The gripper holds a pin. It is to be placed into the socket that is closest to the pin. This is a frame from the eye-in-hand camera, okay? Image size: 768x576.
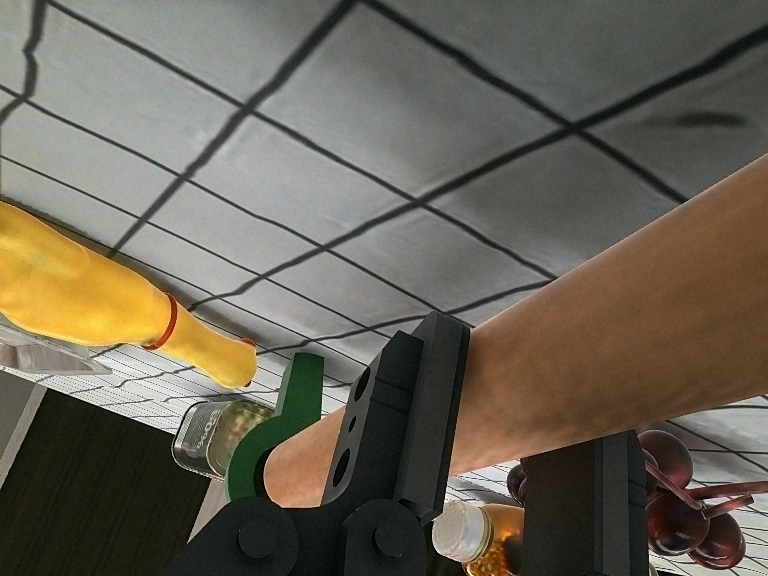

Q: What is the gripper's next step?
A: Tilt the pin's back end 8.3 deg left and 4.2 deg toward the bottom of the picture, pivoting on its leading end. Then slide it straight in.
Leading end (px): [299, 476]
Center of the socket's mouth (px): [292, 478]
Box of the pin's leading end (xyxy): [263, 438, 335, 514]
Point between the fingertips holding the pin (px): [500, 402]
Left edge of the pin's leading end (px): [262, 475]
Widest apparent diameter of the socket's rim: 81 px
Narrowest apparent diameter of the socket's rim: 78 px
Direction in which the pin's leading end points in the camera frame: [-0.35, 0.31, 0.88]
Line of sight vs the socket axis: 6.0 deg

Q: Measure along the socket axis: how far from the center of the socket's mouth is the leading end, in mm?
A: Hard to tell when looking along the axis: roughly 7 to 39 mm. A look from the side would settle it.
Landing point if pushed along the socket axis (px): [292, 478]
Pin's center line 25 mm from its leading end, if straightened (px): [308, 473]
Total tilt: 9.3 deg
